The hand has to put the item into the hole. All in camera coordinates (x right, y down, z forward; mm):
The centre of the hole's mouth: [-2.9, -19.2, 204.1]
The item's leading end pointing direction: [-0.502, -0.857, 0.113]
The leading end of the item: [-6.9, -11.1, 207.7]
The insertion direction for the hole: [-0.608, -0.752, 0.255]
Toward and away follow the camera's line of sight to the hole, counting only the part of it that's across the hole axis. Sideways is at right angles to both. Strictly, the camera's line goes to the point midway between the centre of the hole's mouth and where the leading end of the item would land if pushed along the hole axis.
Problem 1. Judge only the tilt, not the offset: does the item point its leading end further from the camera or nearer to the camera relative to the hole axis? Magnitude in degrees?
8° nearer
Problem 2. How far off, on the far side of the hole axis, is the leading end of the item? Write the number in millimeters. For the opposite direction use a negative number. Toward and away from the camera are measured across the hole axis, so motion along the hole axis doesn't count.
4.3
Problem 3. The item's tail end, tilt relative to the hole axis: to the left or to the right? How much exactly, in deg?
9° left
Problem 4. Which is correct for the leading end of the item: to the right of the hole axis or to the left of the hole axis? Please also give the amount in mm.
8.3 mm left
